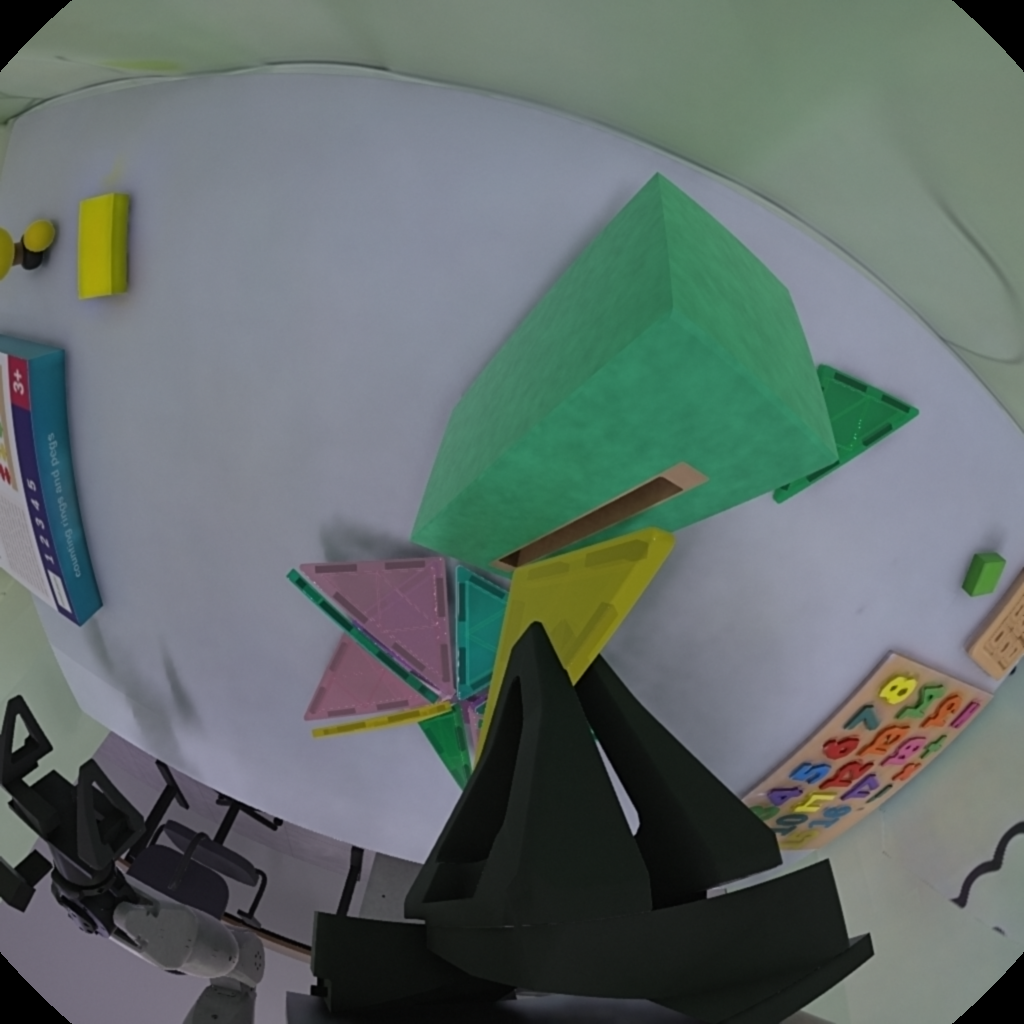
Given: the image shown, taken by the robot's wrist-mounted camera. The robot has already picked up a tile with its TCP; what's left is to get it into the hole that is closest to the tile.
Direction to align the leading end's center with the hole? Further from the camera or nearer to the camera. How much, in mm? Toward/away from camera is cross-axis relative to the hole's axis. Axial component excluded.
Further, 2 mm

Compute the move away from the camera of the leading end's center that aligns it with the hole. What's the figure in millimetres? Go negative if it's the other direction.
2

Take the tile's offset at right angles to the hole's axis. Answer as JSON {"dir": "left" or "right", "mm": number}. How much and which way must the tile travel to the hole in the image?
{"dir": "left", "mm": 2}

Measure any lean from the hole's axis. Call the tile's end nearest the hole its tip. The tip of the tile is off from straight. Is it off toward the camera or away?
toward

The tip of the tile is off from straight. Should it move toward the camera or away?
away

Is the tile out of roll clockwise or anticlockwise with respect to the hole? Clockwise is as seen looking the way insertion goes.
Anticlockwise

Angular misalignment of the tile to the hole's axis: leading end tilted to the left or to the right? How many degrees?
Right, 1 degree

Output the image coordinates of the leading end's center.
(575, 555)

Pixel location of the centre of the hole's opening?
(572, 532)

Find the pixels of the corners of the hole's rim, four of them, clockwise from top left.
(497, 560), (661, 475), (684, 489), (516, 567)

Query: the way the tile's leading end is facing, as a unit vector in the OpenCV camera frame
[0.20, -0.93, 0.31]

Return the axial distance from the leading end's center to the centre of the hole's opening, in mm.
7 mm

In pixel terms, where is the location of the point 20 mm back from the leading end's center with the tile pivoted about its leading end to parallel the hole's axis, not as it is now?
(563, 630)

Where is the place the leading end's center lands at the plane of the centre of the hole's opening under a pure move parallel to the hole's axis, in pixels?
(579, 530)
